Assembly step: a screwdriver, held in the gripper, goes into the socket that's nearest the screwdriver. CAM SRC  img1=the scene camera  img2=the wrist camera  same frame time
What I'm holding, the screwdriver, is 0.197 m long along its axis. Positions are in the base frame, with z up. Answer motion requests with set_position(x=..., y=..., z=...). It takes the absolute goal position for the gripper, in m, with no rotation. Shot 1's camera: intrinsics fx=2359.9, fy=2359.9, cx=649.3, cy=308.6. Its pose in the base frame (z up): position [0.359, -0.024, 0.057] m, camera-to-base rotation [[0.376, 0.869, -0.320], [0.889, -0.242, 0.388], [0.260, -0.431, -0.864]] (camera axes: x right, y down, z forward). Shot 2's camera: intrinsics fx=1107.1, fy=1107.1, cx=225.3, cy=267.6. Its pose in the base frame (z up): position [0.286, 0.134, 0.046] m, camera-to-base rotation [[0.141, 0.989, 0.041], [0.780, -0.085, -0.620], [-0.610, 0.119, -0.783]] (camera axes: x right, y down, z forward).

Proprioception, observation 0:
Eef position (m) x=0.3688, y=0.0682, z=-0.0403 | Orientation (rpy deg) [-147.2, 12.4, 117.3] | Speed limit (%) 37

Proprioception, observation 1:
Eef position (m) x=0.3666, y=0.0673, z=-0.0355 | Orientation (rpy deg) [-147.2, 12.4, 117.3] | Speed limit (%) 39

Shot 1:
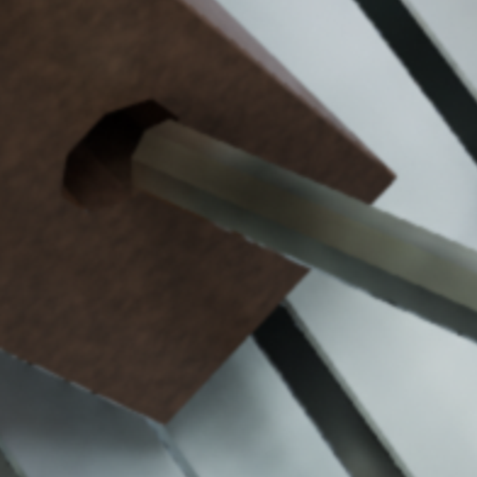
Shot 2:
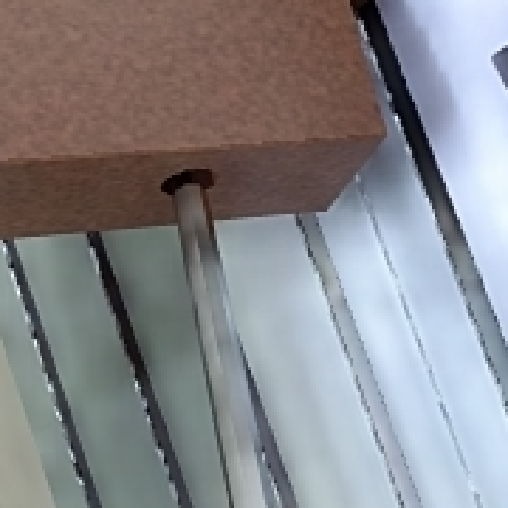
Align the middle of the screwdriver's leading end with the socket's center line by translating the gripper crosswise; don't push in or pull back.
set_position(x=0.3675, y=0.0663, z=-0.0376)

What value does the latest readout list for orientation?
[-147.2, 12.4, 117.3]
